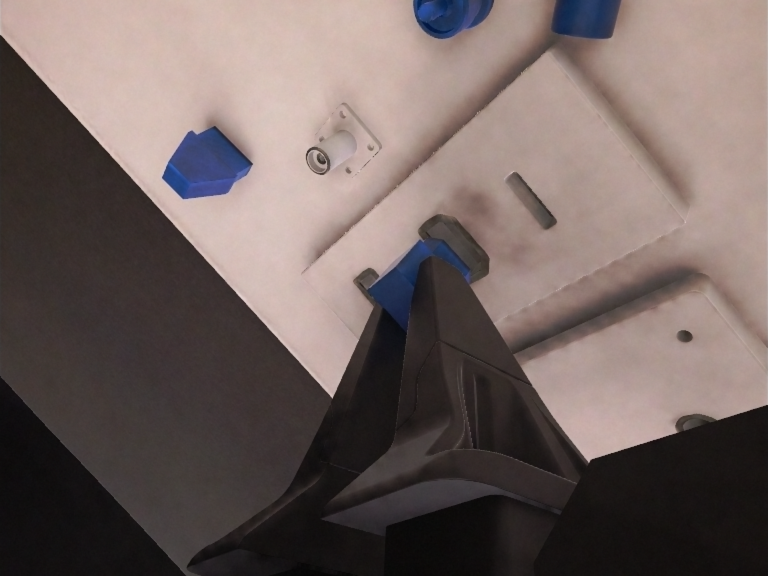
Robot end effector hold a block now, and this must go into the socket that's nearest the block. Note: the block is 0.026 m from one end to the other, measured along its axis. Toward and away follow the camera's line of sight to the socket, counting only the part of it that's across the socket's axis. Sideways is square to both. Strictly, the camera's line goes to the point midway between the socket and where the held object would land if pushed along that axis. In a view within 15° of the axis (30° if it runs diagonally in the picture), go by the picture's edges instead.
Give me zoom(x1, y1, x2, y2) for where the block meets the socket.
zoom(380, 180, 520, 320)
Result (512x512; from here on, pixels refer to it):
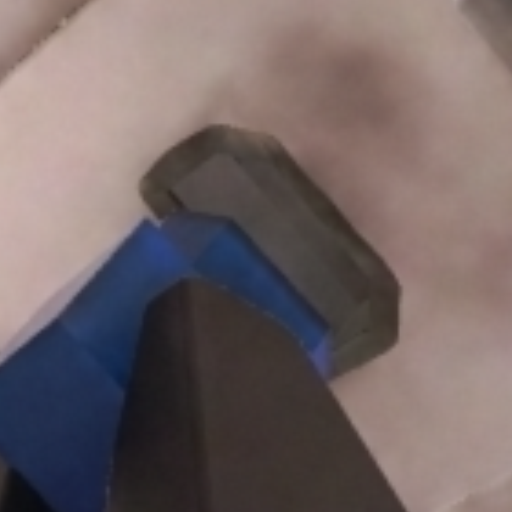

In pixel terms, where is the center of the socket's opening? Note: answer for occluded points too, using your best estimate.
(279, 250)

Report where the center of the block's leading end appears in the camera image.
(243, 301)

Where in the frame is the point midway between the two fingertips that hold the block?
(151, 371)

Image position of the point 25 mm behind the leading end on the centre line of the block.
(110, 472)

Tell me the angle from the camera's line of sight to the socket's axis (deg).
39°

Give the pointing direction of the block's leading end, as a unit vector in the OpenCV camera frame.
[0.44, -0.49, 0.75]

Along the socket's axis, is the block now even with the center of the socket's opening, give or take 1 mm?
no

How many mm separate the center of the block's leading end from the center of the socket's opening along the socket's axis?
8.3 mm

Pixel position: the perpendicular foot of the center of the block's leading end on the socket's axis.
(235, 302)

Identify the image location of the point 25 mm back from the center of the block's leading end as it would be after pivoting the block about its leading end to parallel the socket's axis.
(88, 483)

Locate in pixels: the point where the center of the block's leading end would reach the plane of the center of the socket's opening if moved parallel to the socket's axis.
(287, 249)

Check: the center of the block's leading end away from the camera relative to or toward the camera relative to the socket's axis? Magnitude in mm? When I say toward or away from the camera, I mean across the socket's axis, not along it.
toward, 0.6 mm

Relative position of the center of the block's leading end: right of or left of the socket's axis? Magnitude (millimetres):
right, 0.4 mm

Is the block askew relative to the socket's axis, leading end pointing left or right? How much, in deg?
left, 1°

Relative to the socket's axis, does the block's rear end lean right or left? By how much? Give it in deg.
right, 1°

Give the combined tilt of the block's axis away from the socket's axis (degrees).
5°
